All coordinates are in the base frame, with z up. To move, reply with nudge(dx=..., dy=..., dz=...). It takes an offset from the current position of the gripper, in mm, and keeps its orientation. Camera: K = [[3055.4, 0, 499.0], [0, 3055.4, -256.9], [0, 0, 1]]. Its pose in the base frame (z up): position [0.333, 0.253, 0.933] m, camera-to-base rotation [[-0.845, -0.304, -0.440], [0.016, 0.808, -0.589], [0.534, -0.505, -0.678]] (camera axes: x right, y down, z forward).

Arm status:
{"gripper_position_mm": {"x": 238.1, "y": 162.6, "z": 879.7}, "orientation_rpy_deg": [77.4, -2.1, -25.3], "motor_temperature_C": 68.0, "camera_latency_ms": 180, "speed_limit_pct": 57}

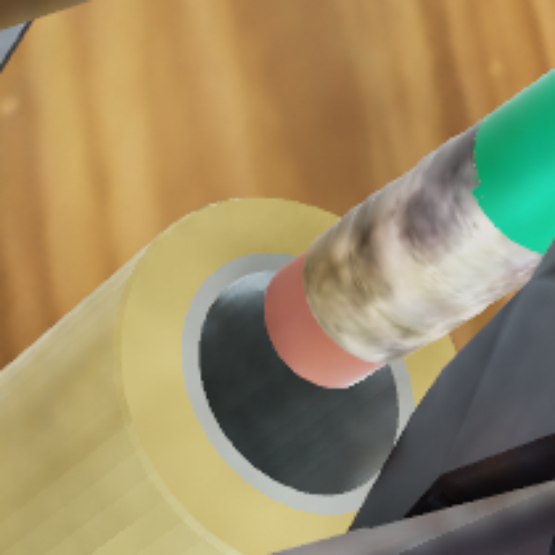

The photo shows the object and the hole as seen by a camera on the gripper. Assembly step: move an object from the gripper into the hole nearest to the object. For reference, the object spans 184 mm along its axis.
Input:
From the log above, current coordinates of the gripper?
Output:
{"x": 238.1, "y": 162.6, "z": 879.7}
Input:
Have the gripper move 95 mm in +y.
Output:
nudge(dx=0.0, dy=95.0, dz=0.0)
